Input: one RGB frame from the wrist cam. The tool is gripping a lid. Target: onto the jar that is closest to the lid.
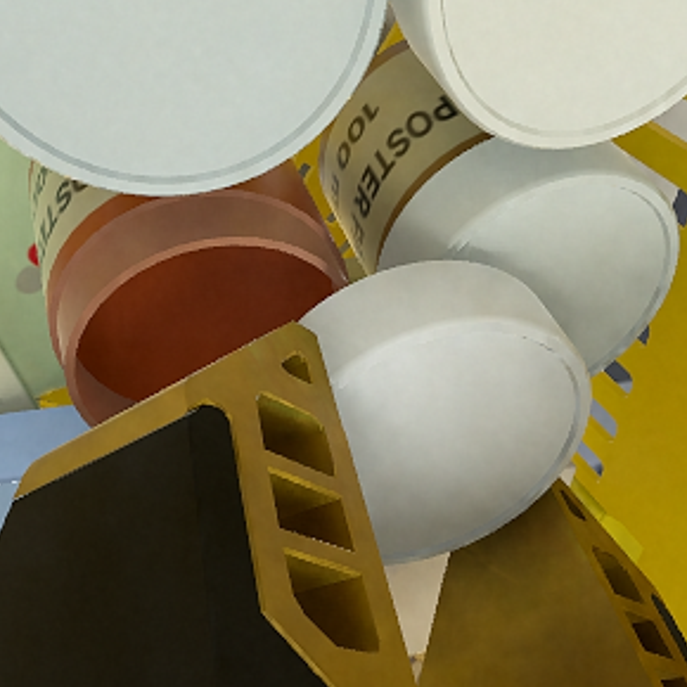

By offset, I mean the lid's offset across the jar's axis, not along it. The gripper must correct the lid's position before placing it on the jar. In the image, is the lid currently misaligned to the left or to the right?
To the right
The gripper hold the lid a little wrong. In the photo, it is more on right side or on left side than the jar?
Right side
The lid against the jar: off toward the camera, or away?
away
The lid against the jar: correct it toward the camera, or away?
toward the camera
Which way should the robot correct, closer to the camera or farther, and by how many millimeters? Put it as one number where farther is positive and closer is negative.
-13 mm
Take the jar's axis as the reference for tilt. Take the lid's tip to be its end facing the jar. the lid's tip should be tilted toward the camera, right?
yes
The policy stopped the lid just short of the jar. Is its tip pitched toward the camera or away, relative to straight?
Its tip is pitched away from the camera.
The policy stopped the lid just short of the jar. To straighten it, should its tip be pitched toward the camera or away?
Its tip should be pitched toward the camera.
